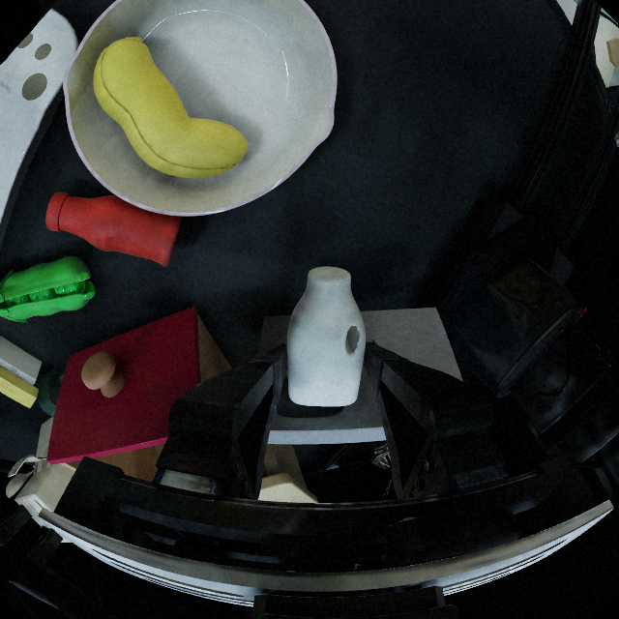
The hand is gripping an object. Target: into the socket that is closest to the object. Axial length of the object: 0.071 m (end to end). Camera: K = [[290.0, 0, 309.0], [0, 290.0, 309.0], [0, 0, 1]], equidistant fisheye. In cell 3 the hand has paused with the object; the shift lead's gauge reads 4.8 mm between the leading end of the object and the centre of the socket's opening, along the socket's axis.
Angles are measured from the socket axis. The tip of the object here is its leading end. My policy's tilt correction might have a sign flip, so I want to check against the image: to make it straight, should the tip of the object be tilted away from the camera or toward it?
The tip should be tilted away from the camera.
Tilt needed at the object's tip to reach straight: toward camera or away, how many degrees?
Away, 16.0°
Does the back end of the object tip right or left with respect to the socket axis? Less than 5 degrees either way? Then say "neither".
right
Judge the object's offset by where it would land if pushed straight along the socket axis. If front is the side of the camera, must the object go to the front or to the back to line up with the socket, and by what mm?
To the back, 2 mm.
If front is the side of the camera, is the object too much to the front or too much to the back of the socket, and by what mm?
Too much to the front, 2 mm.
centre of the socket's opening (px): [308, 391]
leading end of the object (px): [323, 389]
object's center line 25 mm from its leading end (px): [325, 354]
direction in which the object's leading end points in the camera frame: [-0.02, 0.89, 0.46]
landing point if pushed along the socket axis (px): [323, 393]
